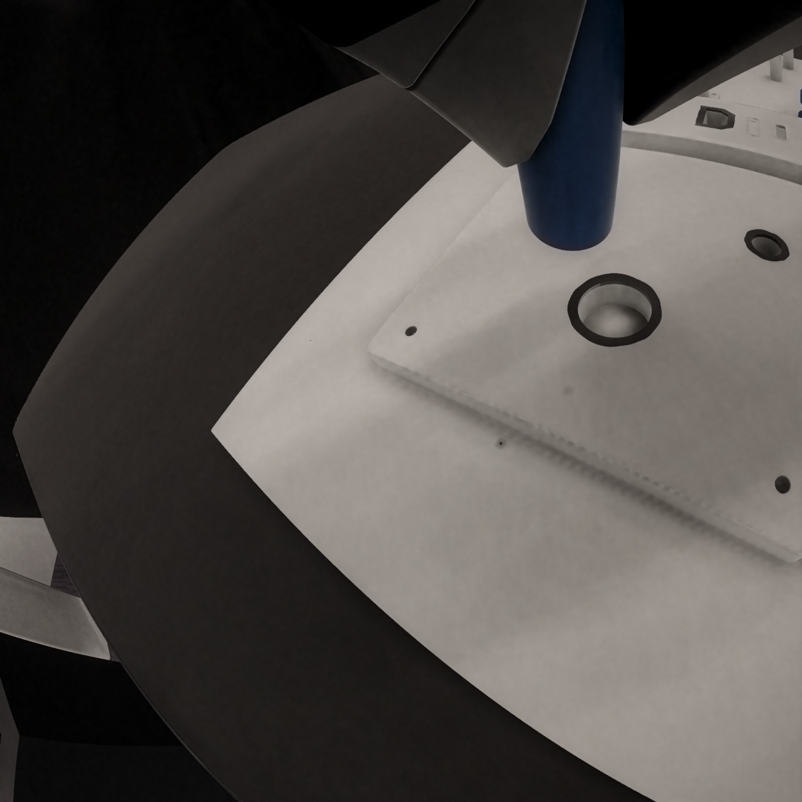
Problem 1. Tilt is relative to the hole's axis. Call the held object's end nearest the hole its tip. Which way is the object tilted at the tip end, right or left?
Left
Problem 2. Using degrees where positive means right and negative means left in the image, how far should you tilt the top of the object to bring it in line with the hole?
-7.3°
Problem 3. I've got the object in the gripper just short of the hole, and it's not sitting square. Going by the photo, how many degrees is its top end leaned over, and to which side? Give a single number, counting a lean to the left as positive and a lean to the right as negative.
-7.3°
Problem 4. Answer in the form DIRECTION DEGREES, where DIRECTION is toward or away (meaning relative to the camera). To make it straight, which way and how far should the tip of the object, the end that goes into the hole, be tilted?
toward 17.7
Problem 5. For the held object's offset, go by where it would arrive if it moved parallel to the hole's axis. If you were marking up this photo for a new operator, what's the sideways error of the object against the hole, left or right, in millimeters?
Left, 6.8 mm
